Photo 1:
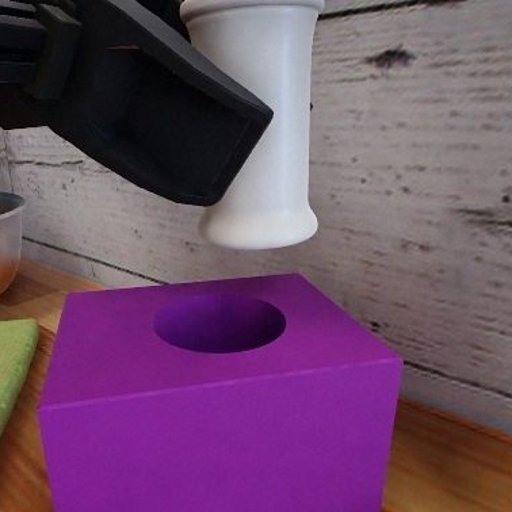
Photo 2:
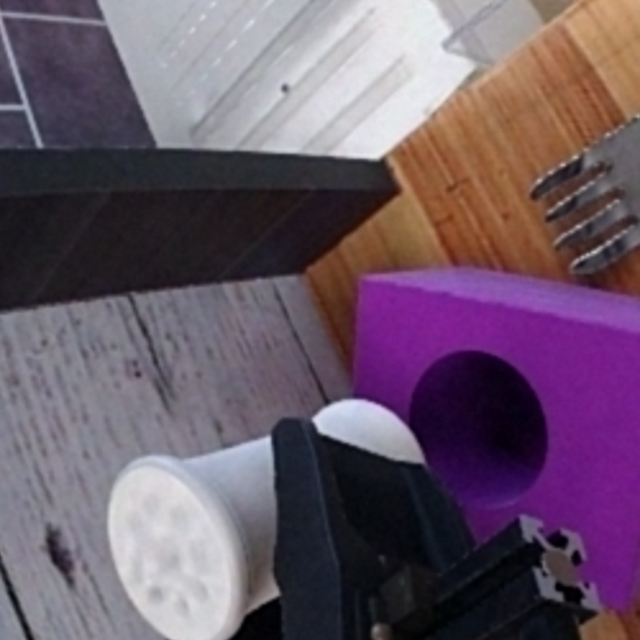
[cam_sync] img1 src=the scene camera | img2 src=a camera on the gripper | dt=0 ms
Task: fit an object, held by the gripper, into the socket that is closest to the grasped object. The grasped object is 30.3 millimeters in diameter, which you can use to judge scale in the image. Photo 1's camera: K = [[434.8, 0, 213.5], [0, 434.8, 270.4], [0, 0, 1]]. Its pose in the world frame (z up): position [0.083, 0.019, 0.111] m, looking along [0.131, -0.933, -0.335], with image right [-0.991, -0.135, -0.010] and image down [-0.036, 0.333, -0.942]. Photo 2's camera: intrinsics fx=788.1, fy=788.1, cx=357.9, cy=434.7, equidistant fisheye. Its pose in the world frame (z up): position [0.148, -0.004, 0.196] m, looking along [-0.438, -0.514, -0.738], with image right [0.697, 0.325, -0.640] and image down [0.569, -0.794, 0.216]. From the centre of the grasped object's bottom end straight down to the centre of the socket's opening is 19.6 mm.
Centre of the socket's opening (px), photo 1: (219, 319)
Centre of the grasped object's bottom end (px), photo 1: (256, 231)
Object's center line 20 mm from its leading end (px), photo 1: (254, 150)
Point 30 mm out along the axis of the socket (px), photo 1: (218, 198)
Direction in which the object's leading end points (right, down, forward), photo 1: [0.06, 0.93, 0.37]
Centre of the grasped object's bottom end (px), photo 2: (366, 475)
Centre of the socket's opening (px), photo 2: (474, 431)
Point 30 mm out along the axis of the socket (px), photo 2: (383, 468)
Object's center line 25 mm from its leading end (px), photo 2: (279, 510)
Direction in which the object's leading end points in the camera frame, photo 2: [0.59, -0.20, 0.78]
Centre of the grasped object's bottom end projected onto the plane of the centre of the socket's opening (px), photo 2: (424, 451)
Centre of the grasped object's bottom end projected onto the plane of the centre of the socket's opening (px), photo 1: (254, 302)
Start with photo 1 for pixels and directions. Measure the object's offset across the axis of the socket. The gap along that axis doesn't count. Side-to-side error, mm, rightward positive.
9.1 mm
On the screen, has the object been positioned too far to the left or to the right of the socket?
It has been positioned too far to the right.
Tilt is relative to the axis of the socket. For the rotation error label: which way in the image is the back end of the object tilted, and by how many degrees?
Left, 3°
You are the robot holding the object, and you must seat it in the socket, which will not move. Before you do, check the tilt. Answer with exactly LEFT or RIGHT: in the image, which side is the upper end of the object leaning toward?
LEFT
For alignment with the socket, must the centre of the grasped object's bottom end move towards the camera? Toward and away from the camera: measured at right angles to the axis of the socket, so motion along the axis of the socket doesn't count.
Yes
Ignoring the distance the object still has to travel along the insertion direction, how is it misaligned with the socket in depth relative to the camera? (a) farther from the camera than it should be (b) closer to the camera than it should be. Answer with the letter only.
a
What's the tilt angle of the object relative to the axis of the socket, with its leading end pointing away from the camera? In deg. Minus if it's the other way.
+2
